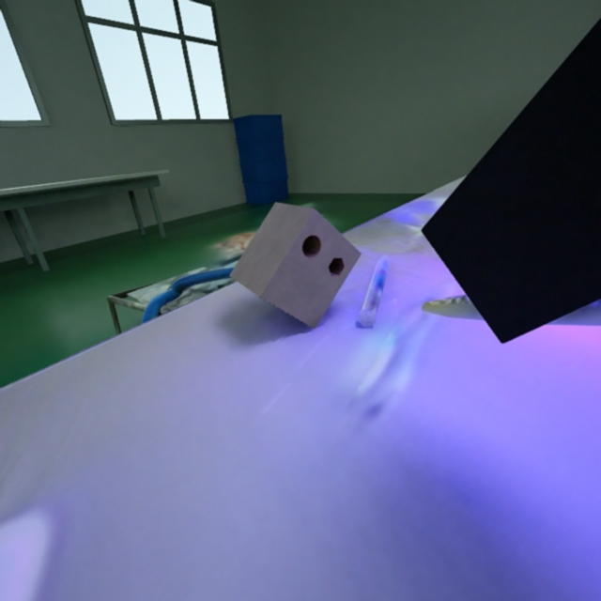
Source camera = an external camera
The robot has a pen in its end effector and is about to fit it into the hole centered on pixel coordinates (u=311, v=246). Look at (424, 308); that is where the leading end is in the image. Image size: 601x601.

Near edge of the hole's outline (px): (303, 243)
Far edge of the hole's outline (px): (320, 249)
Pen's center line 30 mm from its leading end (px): (538, 305)
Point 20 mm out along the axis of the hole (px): (340, 255)
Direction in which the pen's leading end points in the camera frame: [-0.44, 0.04, 0.90]
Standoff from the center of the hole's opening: 64.5 mm
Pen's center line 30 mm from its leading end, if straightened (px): (539, 353)
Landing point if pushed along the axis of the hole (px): (303, 259)
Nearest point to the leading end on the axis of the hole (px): (437, 287)
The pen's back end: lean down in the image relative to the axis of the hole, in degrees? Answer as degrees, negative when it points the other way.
-18
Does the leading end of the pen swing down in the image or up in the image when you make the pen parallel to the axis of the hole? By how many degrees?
Up, 18°
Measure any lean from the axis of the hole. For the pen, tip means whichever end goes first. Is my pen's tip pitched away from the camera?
Yes.
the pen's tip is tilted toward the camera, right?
no
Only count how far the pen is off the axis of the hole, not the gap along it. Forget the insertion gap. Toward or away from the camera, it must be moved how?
Away from the camera
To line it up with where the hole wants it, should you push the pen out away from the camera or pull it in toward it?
Push out
